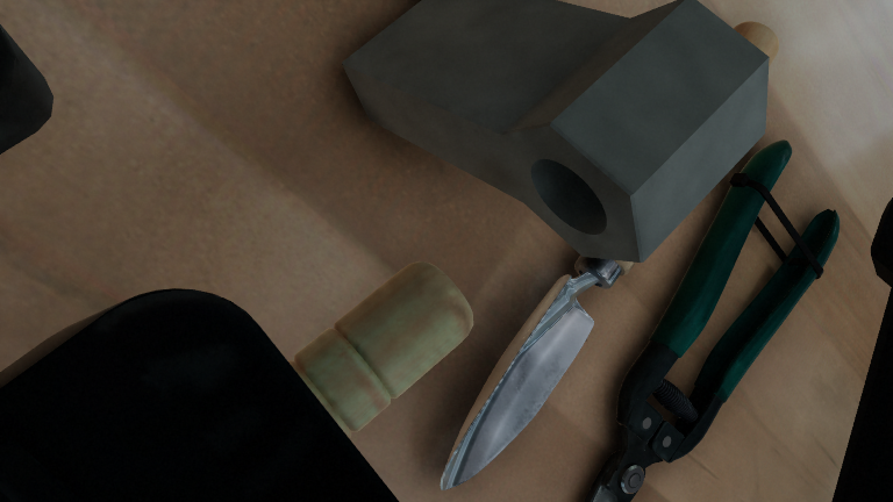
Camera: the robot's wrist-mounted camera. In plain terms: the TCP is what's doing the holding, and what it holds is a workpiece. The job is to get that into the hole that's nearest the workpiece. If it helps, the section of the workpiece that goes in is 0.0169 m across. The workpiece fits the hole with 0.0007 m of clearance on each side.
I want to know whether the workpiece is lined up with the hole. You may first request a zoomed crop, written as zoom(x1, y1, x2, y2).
zoom(280, 82, 700, 502)
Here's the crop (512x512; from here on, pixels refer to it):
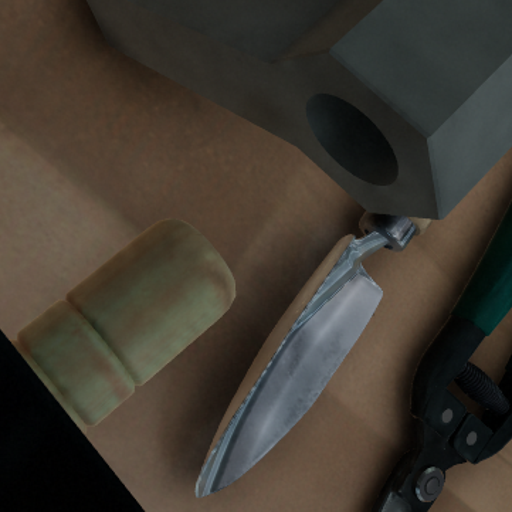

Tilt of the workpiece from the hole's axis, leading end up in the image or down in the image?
down

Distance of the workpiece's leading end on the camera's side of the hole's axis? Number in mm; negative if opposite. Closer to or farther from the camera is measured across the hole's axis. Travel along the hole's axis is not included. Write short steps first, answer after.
Leading end at (208, 252), hole at (350, 140)
Gap along the axis ≈ 27.8 mm
Pushed straight in, it lands at (331, 134)
Its miss has a component of 9.0 px away from the camera
Scale that way ≈ 2.85 px/mm
Offset = 9.0 / 2.85 = 3.2 mm
So: -3.2

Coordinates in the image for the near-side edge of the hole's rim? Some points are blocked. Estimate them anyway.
(371, 121)

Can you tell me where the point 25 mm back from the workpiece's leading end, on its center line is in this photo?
(76, 362)

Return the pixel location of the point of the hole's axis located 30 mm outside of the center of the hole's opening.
(214, 272)

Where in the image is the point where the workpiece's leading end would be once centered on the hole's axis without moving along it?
(225, 261)

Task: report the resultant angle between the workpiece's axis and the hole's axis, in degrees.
4 degrees

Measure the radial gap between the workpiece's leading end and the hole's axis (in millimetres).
4.2 mm
